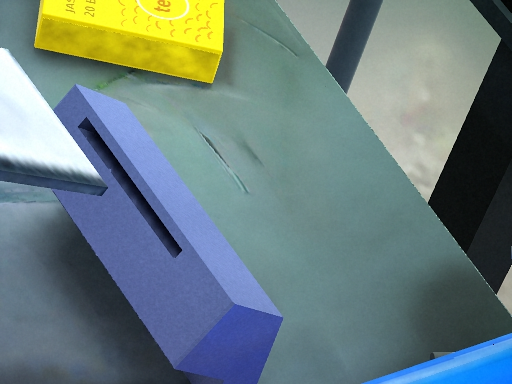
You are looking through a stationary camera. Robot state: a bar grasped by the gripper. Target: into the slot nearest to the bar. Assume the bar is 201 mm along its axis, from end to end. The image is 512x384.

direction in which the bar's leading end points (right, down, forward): [0.61, 0.11, 0.78]
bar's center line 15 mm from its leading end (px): [25, 116]
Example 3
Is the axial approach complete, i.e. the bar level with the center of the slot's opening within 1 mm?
no
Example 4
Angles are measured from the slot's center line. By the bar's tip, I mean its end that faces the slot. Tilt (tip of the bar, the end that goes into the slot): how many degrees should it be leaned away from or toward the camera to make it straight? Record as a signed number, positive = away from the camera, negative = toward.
2.0°
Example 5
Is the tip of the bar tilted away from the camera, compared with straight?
No
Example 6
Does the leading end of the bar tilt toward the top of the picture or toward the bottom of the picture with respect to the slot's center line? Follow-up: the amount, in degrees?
up, 6.6°
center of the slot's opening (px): [128, 186]
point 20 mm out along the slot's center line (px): [97, 176]
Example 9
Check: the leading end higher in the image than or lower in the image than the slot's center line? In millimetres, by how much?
higher, 14.1 mm
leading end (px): [53, 121]
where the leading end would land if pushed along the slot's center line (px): [140, 153]
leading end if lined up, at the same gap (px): [40, 156]
